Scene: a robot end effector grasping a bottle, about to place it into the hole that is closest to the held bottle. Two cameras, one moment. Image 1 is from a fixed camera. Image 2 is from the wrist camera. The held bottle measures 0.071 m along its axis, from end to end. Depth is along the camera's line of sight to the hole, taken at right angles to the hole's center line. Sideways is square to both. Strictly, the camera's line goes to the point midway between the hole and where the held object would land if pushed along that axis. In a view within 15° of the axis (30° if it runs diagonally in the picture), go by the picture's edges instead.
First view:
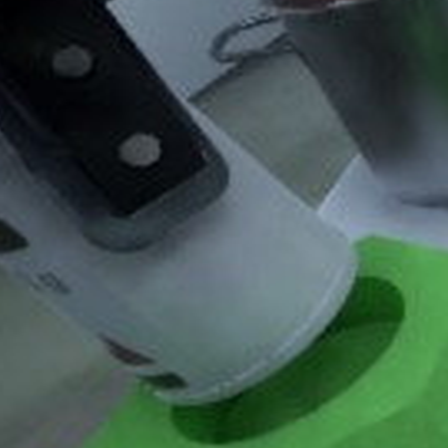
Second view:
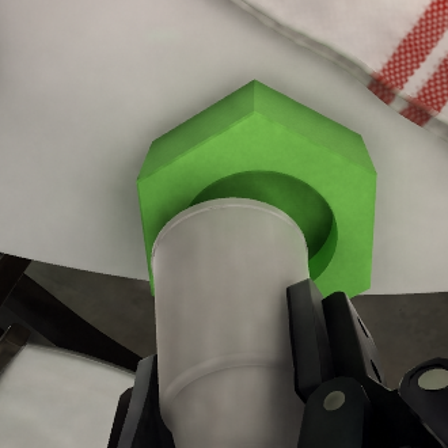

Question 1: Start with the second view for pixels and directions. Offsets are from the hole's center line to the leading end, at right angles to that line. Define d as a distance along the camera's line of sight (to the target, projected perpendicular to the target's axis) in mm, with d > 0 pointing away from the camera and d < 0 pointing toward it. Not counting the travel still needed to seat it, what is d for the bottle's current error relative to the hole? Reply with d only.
3

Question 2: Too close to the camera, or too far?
Too far.

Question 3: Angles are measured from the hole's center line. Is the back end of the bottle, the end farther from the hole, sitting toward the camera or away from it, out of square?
Away from it

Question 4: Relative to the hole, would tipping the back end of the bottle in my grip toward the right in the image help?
No

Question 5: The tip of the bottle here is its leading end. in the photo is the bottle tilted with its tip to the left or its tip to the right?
left

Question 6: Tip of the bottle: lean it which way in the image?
Right

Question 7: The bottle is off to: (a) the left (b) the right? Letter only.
a

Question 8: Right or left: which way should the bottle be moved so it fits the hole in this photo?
right

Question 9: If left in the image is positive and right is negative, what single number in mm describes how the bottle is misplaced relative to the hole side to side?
+8 mm
